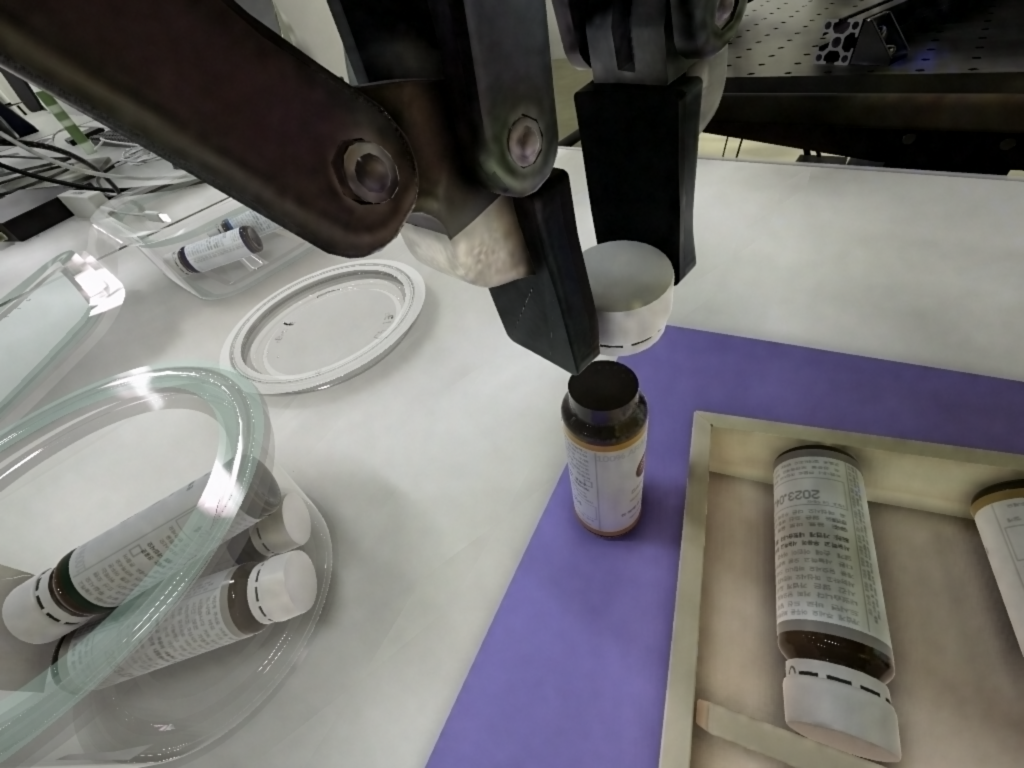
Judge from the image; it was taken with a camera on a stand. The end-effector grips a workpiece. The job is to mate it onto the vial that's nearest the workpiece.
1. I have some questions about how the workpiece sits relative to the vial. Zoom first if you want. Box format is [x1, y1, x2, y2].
[510, 230, 750, 470]
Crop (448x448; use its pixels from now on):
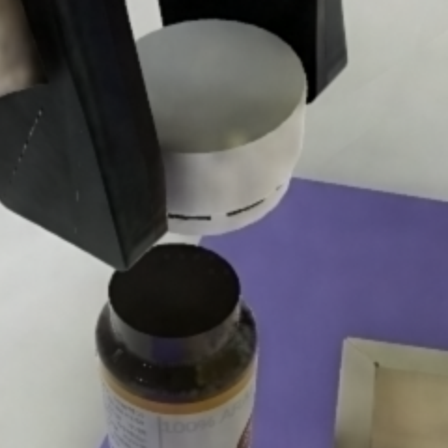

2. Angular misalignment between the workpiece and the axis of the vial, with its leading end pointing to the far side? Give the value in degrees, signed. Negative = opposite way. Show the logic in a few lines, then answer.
If it were straight, the workpiece would be seen about 51° from end-on
It's seen about 43° from end-on
Its top leans 51 - 43 = 8° to the near side, so its leading end points to the far side
Answer: 8

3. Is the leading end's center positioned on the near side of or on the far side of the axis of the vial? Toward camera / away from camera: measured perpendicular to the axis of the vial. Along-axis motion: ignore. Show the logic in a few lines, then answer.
Leading end at x=200, y=169, vial at x=172, y=287
Gap along the axis ≈ 21.8 mm
Pushed straight on, it lands at x=201, y=292
Its miss has a component of 5.3 px to the near side
Scale that way ≈ 5.26 px/mm
Offset = 5.3 / 5.26 = 1.0 mm
Answer: Near side

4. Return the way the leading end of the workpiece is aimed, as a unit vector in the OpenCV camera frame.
[0.20, 0.57, 0.80]

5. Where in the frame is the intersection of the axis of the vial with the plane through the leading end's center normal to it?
x=167, y=165
